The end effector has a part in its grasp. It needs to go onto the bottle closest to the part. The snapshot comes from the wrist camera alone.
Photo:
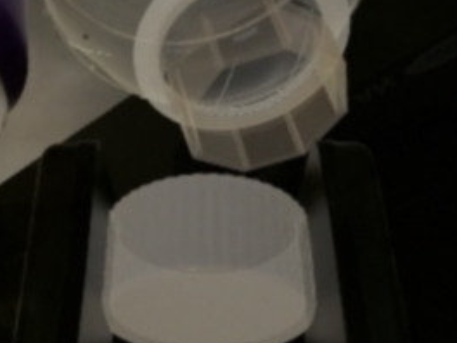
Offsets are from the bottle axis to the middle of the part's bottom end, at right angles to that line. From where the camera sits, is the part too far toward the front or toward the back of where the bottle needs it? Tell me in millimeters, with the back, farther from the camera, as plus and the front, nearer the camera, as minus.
+12.1 mm
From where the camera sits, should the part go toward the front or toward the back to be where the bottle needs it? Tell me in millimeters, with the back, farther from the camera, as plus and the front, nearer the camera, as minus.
-12.1 mm
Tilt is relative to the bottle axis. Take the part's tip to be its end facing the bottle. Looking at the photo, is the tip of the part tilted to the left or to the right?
To the right.
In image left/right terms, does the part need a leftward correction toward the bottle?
No
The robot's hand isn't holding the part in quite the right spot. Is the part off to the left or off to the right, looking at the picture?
It's off to the left.
